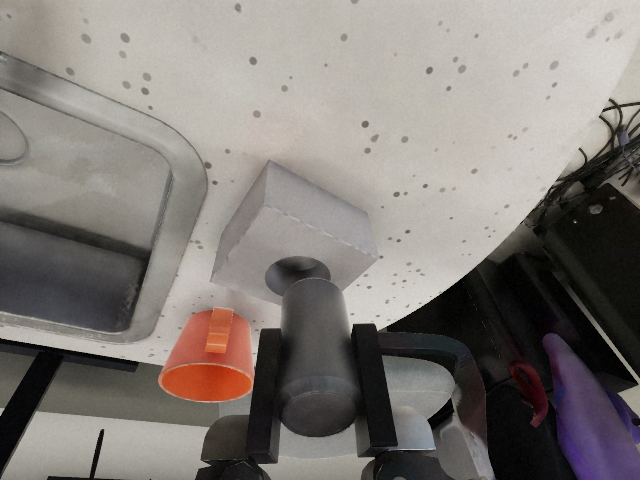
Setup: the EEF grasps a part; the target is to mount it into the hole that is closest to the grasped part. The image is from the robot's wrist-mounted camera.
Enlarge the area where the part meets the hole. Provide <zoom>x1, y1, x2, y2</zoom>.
<zoom>150, 180, 450, 480</zoom>
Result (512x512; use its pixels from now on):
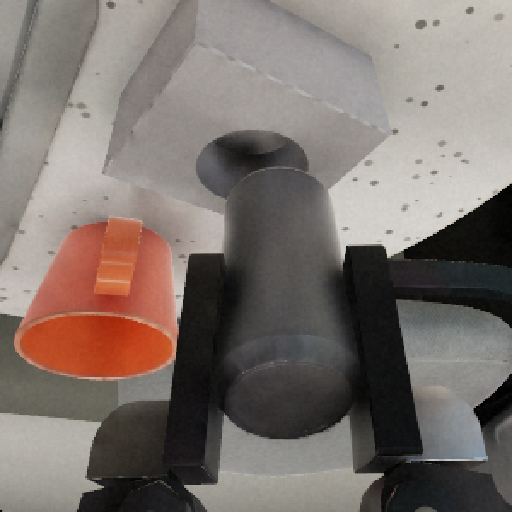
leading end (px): (278, 202)
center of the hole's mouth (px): (252, 168)
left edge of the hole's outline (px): (196, 170)
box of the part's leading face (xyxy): [230, 163, 325, 238]
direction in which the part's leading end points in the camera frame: [-0.05, -0.48, 0.88]
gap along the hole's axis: 10.2 mm
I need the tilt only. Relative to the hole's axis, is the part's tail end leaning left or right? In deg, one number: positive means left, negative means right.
0
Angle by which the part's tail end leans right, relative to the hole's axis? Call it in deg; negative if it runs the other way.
0
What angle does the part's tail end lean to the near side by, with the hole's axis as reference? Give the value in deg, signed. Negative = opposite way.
14
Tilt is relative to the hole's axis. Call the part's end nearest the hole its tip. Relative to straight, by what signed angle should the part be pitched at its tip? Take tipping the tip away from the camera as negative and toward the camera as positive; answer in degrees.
+14°
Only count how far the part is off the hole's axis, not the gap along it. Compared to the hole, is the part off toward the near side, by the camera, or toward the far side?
Toward the far side, 1.9 mm.
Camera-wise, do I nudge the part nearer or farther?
nearer
